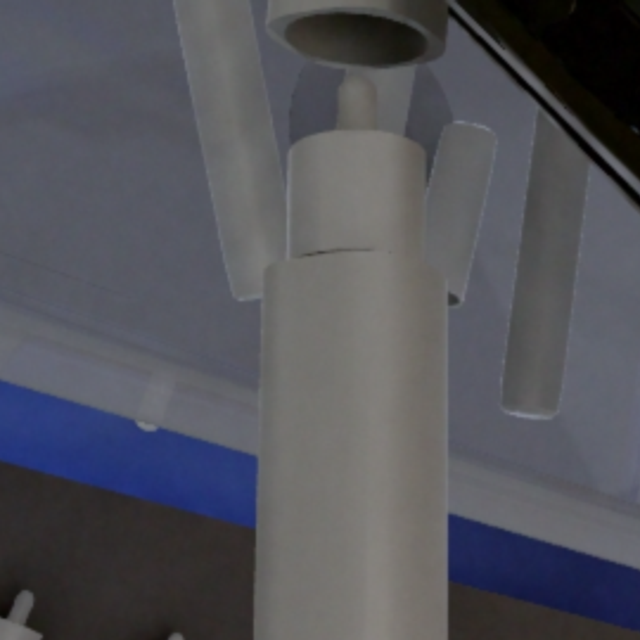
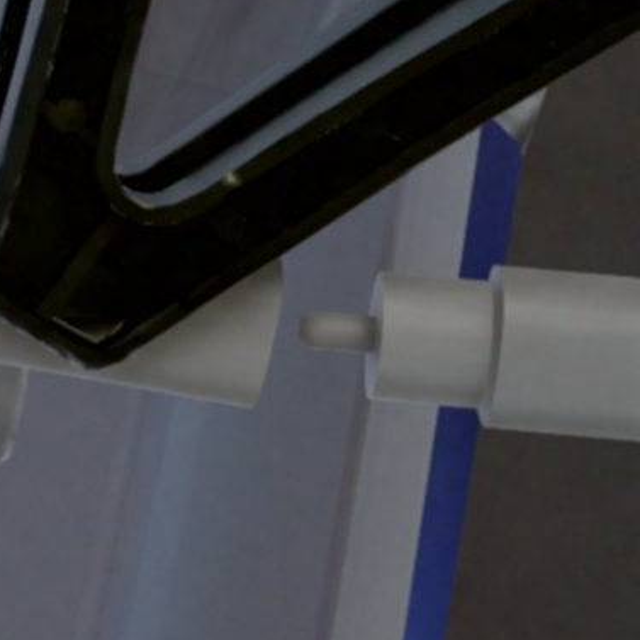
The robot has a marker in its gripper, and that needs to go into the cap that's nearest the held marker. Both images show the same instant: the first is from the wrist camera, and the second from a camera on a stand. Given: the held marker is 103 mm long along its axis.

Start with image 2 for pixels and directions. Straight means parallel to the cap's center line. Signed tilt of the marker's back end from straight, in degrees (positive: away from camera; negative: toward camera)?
-5°
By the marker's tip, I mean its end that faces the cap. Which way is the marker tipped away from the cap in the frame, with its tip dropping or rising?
dropping
